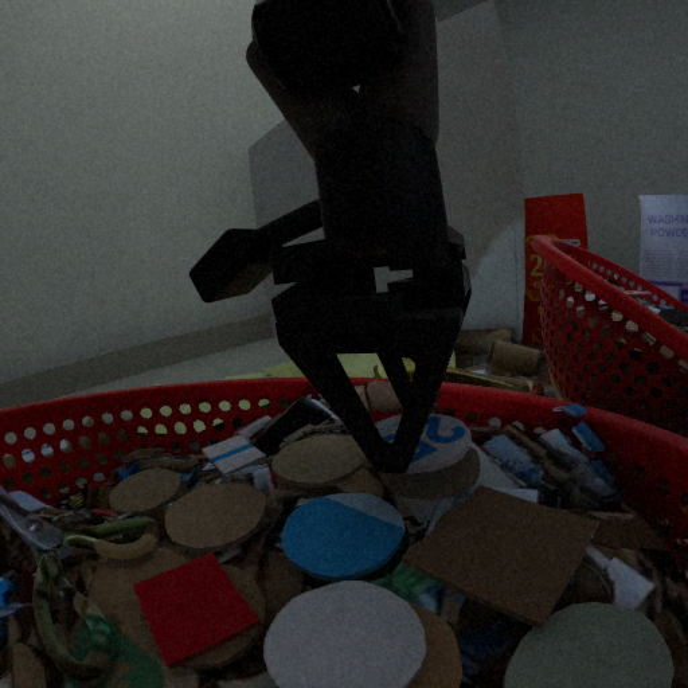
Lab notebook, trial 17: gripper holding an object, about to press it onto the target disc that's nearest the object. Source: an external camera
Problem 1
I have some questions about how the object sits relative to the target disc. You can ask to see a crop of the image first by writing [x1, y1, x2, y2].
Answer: [290, 330, 530, 570]
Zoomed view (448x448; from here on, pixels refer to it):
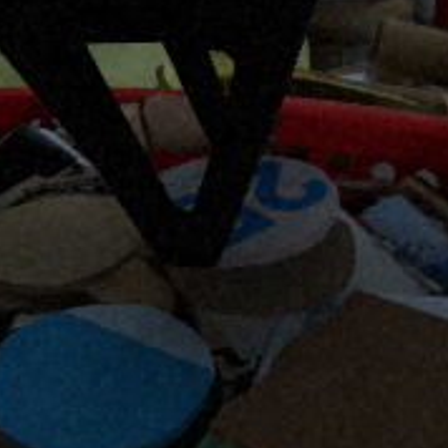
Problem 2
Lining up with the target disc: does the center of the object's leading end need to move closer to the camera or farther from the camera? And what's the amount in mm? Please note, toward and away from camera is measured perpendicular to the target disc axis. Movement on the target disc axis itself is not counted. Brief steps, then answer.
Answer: Bottom at (235,209), target disc at (260,247)
Gap along the axis ≈ 12.6 mm
Pushed straight on, it lands at (237,246)
Its miss has a component of 2.2 px farther from the camera
Scale that way ≈ 1.86 px/mm
Offset = 2.2 / 1.86 = 1.2 mm
Answer: 1.2 mm closer
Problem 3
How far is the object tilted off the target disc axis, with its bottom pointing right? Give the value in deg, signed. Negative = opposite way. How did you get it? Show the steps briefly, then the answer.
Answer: Bottom at (235,209)
10 mm back along its center line: (234,177)
If it were straight, that would be at (234,177)
The difference has a component of 0.6 px right
At about 3.64 px/mm, that's 0.6 / 3.64 = 0.2 mm
Its back end leans asin(0.2 / 10) = 1° that way, so its bottom points left
Answer: -1
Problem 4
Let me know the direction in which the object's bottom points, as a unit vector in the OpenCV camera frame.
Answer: [0.11, 0.97, 0.22]
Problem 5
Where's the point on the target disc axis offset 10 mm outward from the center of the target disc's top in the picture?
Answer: (259,217)
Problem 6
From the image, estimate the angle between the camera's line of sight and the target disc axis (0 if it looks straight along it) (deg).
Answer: 57
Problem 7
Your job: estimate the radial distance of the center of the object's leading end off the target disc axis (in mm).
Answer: 6.8
